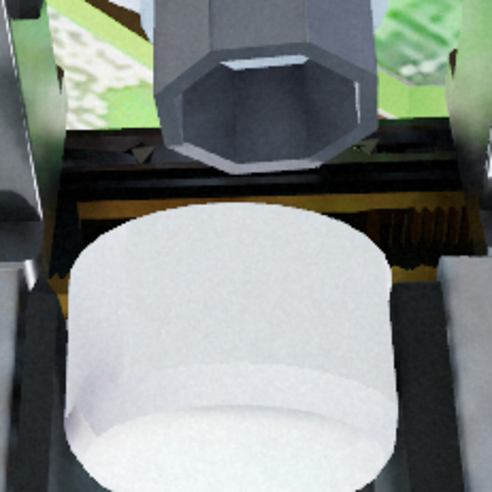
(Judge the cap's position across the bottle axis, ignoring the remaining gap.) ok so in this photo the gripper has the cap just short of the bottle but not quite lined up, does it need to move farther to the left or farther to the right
farther to the right
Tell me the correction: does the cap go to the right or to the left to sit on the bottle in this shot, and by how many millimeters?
To the right, 3 millimeters
